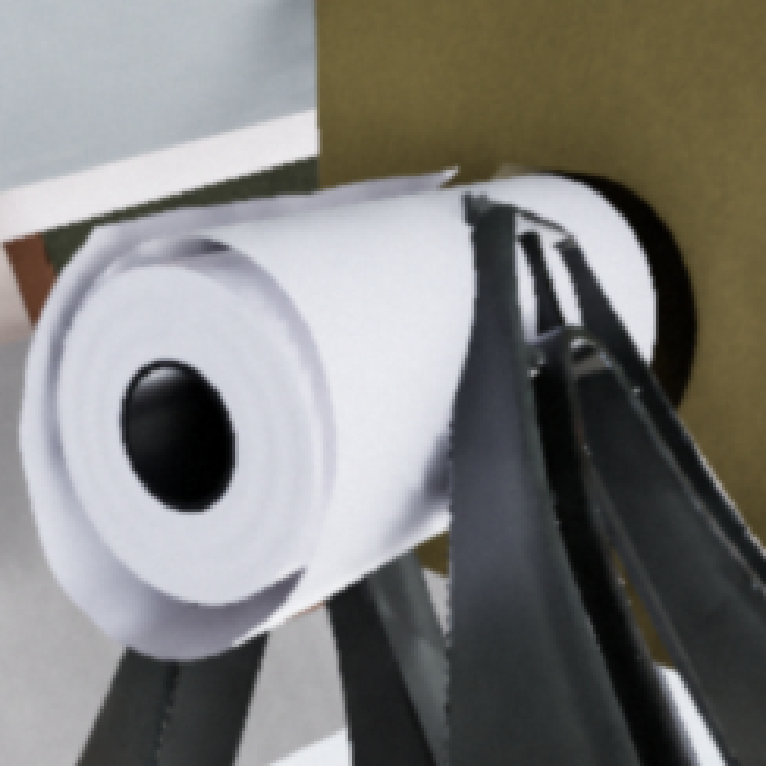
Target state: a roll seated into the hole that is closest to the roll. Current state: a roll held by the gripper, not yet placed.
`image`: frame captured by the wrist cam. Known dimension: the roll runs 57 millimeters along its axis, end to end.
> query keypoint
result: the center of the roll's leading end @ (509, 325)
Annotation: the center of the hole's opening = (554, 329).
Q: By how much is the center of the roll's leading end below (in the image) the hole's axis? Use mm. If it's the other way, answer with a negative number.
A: -2.1
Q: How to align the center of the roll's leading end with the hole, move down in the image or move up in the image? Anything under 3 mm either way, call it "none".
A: none
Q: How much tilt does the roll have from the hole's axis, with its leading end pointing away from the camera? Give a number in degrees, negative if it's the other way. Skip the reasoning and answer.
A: 10
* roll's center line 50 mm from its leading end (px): (218, 429)
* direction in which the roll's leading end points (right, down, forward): [0.55, -0.14, 0.82]
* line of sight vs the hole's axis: 39°
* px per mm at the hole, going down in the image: 8.4
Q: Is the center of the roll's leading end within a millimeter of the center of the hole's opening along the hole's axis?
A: no
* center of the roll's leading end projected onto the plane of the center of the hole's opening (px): (546, 313)
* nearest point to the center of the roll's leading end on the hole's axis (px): (516, 342)
